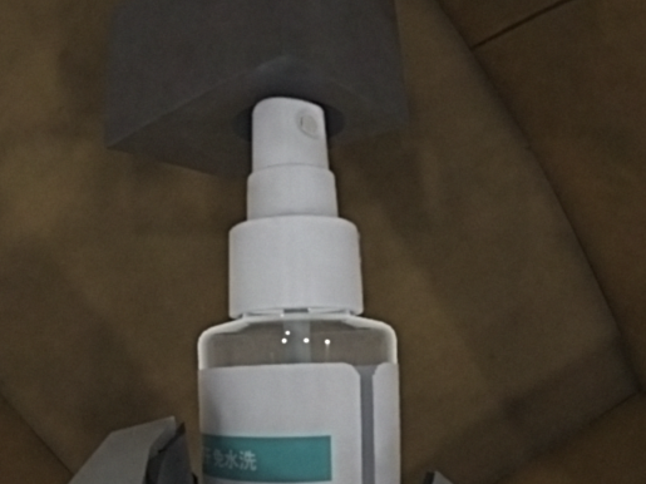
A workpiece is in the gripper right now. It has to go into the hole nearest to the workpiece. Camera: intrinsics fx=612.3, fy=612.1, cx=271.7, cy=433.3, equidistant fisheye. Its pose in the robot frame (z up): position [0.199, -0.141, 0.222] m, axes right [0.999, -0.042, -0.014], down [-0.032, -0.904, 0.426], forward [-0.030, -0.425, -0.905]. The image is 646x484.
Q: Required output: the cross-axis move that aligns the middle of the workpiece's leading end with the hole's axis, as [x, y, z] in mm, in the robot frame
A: [0.2, -5.3, -13.9]
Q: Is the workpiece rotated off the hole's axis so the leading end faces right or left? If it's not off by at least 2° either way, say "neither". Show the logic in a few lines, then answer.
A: Leading end at (287, 108)
50 mm back along its center line: (296, 341)
If it were straight, that would be at (297, 341)
The difference has a component of 0.6 px left
At about 5.06 px/mm, that's 0.6 / 5.06 = 0.1 mm
Its tail end leans asin(0.1 / 50) = 0° that way
Answer: neither
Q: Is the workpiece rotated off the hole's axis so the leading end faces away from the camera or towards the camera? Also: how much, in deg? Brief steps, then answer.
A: If it were straight, the workpiece would be seen about 64° from end-on
It's seen about 65° from end-on
Its tail end leans 65 - 64 = 1° away from the camera, so its leading end points towards the camera
Answer: 1° towards
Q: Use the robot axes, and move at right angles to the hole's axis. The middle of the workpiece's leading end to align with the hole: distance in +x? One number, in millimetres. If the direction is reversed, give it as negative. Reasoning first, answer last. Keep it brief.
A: Move right ≈ 0.0 mm, along [1.00, 0.01, 0.02]
Move away from the camera ≈ 14.8 mm, along [0.02, -0.36, -0.93]
x: 0.0 × 1.0 + 14.8 × 0.02 = 0.3 mm
Answer: 0.3
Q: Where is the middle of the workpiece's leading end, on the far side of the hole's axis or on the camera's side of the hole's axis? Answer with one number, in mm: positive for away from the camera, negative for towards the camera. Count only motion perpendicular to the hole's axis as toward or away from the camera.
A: -14.8
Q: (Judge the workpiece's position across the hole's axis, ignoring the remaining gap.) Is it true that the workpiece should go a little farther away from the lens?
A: Yes
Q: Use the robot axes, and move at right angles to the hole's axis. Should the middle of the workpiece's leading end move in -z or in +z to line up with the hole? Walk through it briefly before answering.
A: Move right ≈ 0.0 mm, along [1.00, 0.01, 0.02]
Move away from the camera ≈ 14.8 mm, along [0.02, -0.36, -0.93]
z: 0.0 × 0.02 + 14.8 × -0.93 = -13.8 mm
Answer: -z
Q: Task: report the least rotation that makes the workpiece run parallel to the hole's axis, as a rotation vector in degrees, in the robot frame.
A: [-1, 0, 0]
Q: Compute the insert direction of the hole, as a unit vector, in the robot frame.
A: [0.00, 0.93, -0.36]
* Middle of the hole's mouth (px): (288, 124)
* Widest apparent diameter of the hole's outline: 116 px
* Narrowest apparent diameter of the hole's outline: 46 px
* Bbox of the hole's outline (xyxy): [230, 99, 346, 146]
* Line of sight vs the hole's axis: 65°
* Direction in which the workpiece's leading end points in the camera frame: [-0.03, -1.00, -0.09]
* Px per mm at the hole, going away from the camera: 1.7
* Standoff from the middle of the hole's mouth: 3.0 mm
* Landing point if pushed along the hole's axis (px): (287, 96)
